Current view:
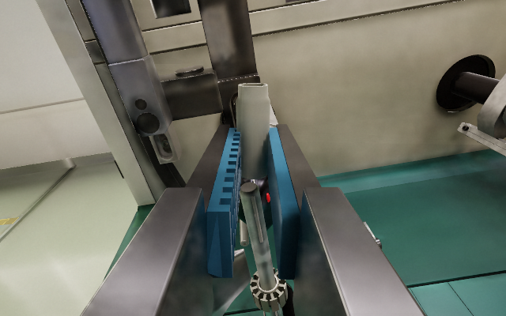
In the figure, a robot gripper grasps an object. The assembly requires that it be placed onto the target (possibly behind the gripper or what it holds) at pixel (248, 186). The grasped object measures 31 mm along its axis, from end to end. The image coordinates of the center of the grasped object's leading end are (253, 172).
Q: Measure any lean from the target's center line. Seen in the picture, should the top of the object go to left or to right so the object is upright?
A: left
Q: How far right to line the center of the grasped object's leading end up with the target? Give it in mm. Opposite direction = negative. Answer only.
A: -3
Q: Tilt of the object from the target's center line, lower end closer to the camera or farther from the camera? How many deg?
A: Closer, 7°
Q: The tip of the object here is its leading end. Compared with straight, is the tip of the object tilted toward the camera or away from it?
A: The tip is tilted 7° toward the camera.
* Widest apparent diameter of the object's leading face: 31 px
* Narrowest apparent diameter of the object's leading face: 14 px
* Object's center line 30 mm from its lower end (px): (252, 86)
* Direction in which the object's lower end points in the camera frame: [0.00, 0.92, 0.39]
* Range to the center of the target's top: 9.4 cm
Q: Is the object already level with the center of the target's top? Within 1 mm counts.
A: No
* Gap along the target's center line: 6 mm
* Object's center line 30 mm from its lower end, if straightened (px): (237, 90)
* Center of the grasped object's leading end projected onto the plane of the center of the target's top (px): (255, 185)
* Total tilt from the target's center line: 11°
